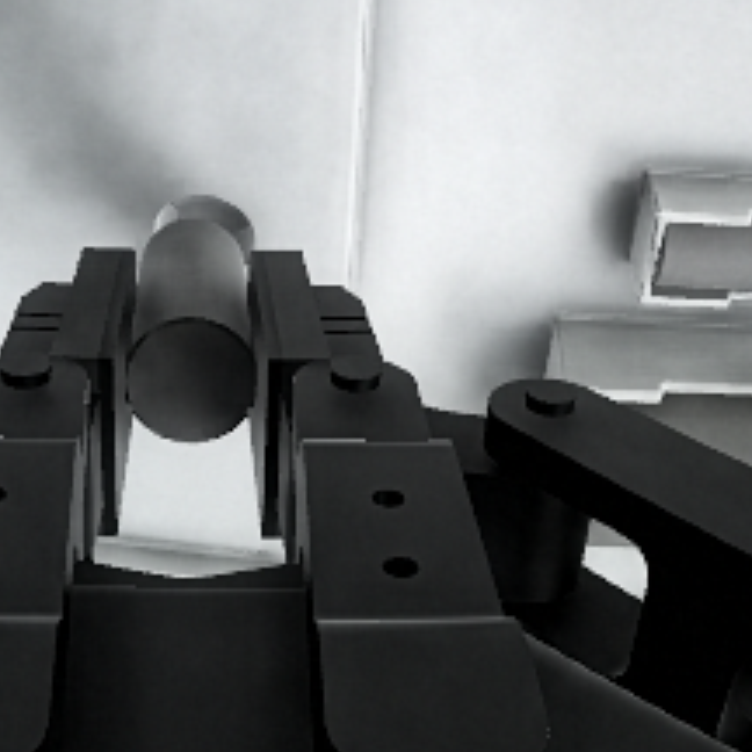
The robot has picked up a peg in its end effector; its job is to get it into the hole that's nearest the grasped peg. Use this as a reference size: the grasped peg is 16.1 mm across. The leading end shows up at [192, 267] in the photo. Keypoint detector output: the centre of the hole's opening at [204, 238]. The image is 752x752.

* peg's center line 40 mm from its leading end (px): [191, 356]
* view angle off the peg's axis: 16°
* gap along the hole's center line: 12.0 mm
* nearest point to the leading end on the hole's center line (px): [192, 281]
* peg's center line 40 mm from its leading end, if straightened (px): [141, 445]
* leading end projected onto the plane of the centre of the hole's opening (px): [204, 224]
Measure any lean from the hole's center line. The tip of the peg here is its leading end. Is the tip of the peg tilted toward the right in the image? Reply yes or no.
no
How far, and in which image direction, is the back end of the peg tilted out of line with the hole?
4° to the right
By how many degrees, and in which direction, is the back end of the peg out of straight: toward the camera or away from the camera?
22°, toward the camera
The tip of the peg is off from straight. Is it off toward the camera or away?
away
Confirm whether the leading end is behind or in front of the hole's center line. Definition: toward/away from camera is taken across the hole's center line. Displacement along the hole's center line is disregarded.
in front
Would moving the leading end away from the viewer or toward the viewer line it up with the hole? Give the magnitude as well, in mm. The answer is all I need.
away, 2.7 mm
